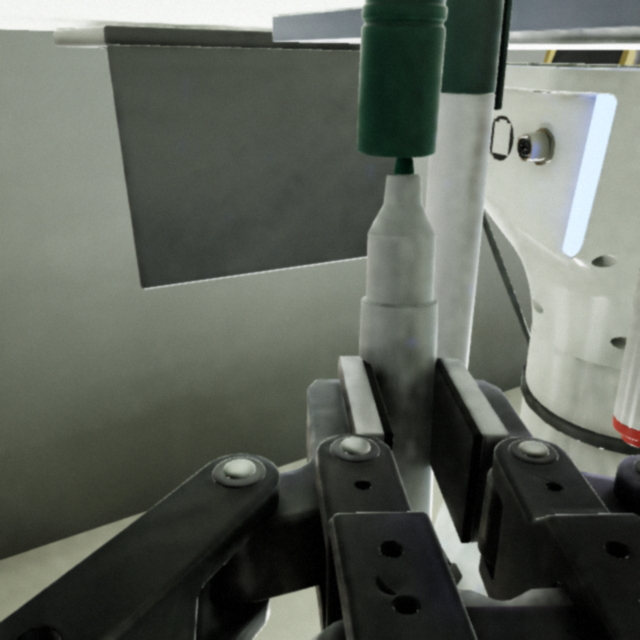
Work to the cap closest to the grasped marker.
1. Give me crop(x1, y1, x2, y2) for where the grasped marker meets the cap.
crop(310, 110, 490, 290)
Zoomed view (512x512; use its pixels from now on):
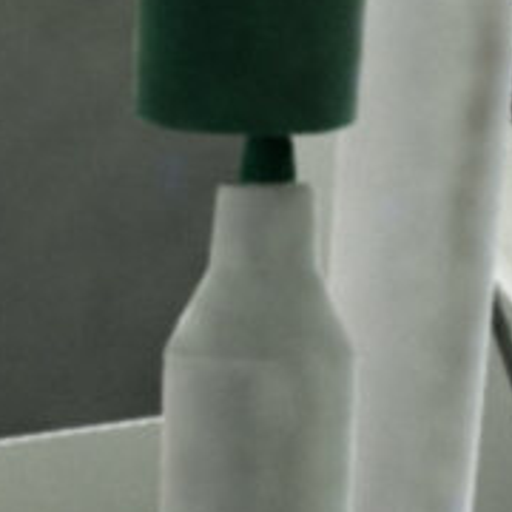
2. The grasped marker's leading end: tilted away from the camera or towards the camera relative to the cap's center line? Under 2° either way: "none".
away
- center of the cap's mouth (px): x=244, y=119
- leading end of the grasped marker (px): x=269, y=126
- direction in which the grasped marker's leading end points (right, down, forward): [0.00, -0.98, -0.22]
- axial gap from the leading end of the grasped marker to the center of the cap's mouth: 0.5 mm
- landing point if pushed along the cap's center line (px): x=269, y=119
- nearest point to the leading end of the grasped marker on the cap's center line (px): x=243, y=126
